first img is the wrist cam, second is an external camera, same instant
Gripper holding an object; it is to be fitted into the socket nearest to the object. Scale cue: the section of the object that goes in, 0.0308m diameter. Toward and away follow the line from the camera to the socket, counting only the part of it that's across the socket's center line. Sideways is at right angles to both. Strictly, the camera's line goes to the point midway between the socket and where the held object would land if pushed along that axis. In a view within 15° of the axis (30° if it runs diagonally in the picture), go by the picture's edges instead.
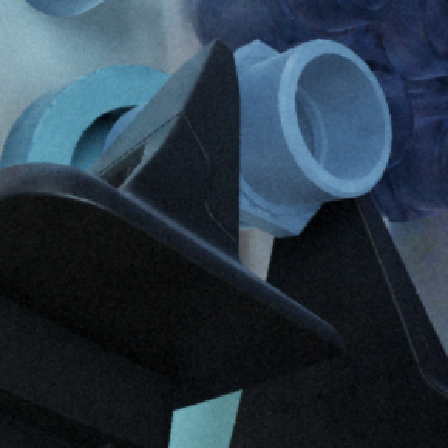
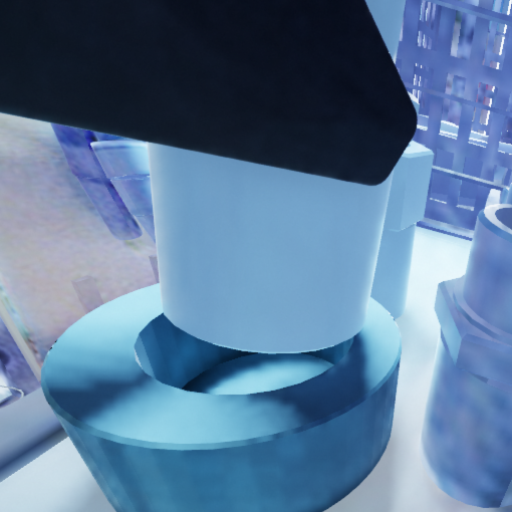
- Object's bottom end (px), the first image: (161, 171)
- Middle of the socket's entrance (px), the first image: (137, 178)
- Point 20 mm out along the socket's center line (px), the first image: (181, 177)
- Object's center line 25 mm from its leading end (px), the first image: (227, 151)
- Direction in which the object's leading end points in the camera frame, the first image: [-0.53, 0.19, 0.83]
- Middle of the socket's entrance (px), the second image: (258, 331)
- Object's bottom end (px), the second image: (277, 309)
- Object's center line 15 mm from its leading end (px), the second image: (282, 230)
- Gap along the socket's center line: 0.0055 m
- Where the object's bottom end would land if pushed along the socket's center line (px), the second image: (279, 333)
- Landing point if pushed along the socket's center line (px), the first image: (150, 172)
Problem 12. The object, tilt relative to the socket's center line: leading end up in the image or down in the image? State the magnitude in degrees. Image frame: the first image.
8 degrees down
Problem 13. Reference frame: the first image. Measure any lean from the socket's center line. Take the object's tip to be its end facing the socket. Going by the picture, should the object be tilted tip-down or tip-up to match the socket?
tip-up
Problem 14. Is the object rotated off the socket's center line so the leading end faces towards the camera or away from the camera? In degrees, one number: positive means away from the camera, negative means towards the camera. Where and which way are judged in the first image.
-3
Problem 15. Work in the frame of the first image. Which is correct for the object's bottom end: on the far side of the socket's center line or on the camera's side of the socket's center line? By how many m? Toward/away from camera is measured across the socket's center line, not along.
0.0033 m to the far side
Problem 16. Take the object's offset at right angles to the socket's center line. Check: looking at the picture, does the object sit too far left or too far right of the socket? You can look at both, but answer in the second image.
Too far right
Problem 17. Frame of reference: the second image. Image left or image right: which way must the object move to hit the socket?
Image left
